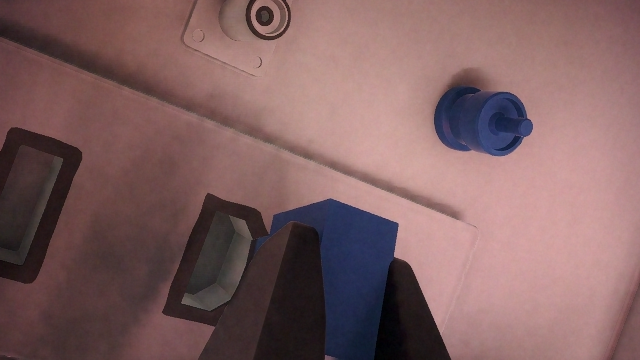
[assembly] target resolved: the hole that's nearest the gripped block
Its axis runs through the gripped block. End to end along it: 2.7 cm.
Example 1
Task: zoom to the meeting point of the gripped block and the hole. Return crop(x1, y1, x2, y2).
crop(120, 70, 410, 360)
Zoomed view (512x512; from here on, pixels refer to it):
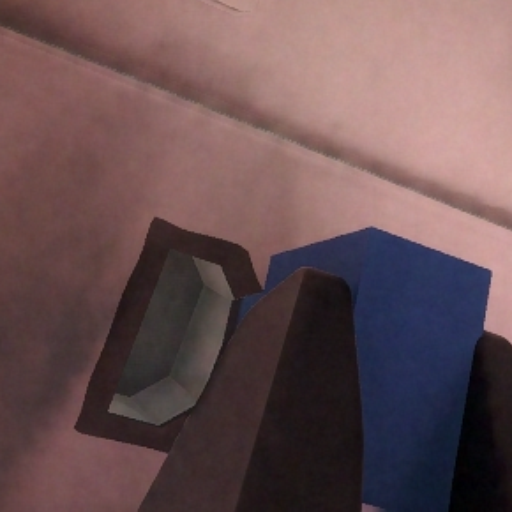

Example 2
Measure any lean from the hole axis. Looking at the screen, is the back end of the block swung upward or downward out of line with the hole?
upward

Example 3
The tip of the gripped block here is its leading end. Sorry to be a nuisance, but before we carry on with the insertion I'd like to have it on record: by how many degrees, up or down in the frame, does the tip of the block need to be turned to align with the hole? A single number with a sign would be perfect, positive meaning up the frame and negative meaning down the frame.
+19.0°

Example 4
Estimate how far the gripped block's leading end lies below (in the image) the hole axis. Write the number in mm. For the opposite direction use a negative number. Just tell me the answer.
0

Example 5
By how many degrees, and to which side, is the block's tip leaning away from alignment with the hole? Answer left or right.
7.4 degrees, left

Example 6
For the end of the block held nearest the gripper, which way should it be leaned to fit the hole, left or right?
left
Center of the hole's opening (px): (180, 343)
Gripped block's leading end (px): (250, 395)
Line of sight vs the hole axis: 24.2°
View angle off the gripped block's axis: 27.6°
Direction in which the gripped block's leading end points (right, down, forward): [-0.52, 0.19, 0.83]
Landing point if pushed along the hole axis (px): (185, 345)
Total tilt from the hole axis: 20.5°
